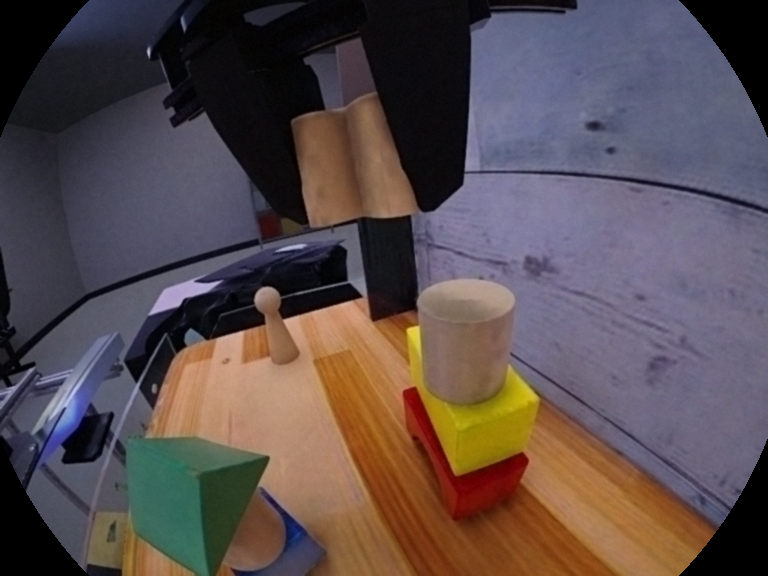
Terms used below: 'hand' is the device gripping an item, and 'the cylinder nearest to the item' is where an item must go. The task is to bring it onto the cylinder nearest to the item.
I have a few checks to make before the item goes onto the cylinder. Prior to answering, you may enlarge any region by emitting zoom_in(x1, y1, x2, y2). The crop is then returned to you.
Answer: zoom_in(120, 40, 540, 460)
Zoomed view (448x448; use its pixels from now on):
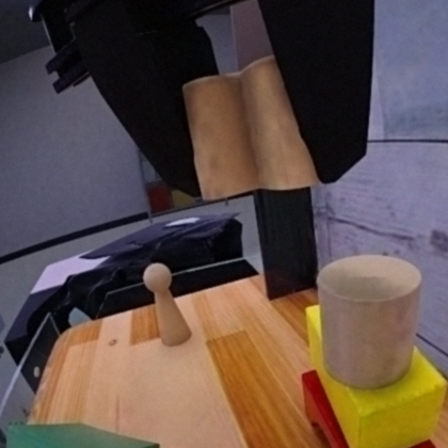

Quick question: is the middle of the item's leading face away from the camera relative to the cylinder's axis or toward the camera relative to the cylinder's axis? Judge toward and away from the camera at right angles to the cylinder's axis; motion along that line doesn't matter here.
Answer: Toward

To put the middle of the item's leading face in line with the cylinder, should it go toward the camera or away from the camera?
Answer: Away

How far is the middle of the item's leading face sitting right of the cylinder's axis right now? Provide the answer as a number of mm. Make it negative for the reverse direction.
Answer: -22.1

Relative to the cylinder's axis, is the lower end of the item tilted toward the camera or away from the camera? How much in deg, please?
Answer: 2° away

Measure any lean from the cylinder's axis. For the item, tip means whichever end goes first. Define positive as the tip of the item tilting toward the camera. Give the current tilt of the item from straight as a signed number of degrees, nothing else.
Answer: -2

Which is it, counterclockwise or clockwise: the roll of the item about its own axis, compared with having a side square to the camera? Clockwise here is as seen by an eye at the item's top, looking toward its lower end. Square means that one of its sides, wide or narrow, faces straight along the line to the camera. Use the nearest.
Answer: Clockwise

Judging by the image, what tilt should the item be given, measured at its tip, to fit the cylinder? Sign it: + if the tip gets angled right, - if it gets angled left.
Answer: -3°

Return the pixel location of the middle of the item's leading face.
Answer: x=272, y=181

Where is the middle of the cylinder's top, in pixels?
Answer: x=369, y=273

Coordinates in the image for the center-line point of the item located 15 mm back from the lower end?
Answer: x=260, y=118

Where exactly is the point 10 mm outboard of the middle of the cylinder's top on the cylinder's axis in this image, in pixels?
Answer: x=369, y=238

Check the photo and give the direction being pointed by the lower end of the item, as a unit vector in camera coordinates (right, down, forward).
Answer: [0.18, 0.90, 0.40]

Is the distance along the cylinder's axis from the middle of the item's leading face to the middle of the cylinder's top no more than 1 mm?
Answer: No

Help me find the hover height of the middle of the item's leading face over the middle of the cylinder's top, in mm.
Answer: 26.8

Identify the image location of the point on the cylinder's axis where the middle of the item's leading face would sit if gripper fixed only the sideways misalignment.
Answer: x=366, y=171

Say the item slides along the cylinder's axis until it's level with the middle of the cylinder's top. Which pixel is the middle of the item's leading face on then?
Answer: x=286, y=286

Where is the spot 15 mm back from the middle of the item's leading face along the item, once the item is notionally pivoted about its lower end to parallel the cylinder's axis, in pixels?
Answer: x=264, y=117
